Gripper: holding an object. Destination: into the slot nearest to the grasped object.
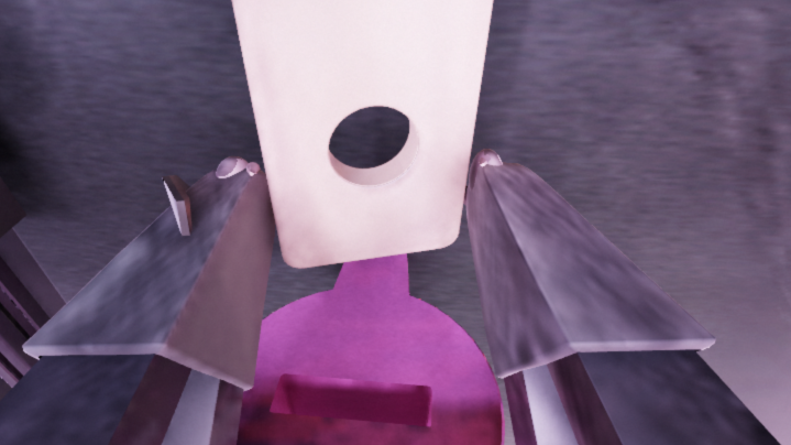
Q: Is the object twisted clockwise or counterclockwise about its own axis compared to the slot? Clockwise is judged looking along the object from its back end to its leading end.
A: Counterclockwise
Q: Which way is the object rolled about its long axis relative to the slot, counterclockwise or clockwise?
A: Counterclockwise
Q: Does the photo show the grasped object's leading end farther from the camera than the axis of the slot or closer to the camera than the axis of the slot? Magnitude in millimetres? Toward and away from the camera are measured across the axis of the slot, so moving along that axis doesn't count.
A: 7.9 mm farther
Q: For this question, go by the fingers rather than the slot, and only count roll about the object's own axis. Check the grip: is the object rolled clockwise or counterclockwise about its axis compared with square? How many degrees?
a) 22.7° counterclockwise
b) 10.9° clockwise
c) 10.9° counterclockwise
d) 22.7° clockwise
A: c
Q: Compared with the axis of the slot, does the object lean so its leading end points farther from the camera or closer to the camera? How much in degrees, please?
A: 0.3° farther
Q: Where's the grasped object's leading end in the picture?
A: (372, 248)
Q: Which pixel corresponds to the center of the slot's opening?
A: (352, 398)
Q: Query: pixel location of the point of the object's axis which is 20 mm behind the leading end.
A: (370, 146)
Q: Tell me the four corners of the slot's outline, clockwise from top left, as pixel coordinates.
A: (281, 373), (432, 386), (431, 426), (269, 412)
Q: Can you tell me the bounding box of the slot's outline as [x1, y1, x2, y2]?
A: [269, 373, 432, 426]
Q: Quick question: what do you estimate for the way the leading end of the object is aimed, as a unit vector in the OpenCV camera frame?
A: [-0.02, 0.77, 0.64]
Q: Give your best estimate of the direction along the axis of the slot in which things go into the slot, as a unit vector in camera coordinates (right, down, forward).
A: [-0.02, 0.77, 0.64]
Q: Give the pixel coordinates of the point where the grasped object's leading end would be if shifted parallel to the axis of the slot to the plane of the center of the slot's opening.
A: (375, 362)
